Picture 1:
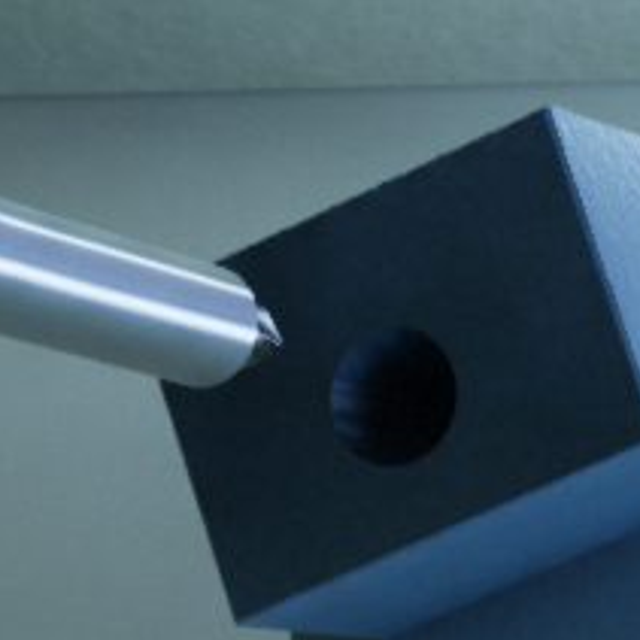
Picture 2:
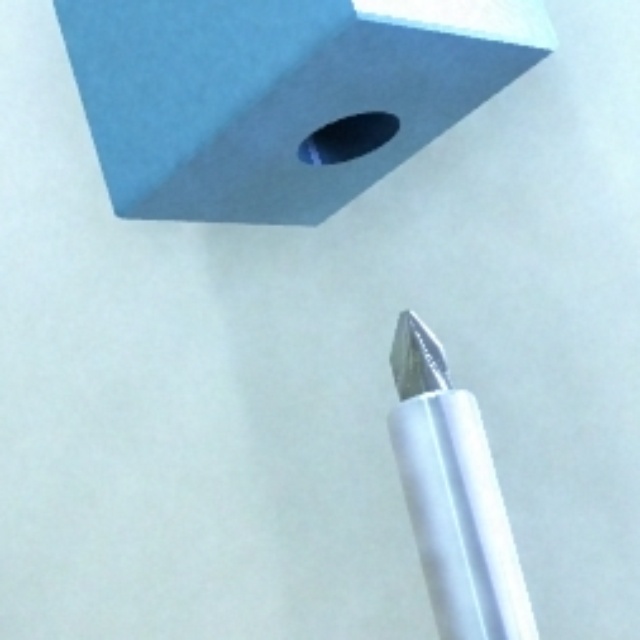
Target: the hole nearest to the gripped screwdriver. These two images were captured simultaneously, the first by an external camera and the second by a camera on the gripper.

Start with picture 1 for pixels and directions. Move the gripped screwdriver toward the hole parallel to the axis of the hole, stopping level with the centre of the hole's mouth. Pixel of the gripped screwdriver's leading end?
(398, 373)
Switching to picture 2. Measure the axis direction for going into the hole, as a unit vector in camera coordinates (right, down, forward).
[-0.30, -0.91, 0.28]
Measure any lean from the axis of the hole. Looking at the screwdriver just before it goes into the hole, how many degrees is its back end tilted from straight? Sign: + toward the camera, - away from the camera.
+2°
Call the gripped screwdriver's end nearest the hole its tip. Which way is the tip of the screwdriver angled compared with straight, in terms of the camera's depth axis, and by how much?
Away from the camera, 2°
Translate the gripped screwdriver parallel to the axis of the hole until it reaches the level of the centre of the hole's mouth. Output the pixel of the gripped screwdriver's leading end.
(344, 133)
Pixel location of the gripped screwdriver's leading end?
(405, 311)
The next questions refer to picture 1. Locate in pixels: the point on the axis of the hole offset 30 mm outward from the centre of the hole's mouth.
(229, 364)
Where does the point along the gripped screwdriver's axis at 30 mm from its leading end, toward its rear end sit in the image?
(80, 290)
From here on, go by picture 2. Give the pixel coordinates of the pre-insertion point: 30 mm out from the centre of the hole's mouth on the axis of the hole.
(430, 378)
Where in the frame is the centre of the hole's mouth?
(348, 139)
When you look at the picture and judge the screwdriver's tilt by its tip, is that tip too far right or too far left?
The tip is too far right.
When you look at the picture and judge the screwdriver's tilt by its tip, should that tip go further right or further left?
The tip should go further left.
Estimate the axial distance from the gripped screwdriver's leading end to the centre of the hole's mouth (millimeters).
22 mm
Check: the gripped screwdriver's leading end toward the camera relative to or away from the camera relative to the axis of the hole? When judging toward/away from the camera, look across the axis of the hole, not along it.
Toward
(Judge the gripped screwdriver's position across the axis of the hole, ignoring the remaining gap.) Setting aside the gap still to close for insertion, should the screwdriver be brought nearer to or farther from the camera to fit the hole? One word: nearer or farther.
farther
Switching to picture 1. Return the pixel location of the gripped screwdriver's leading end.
(279, 348)
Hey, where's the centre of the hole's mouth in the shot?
(393, 396)
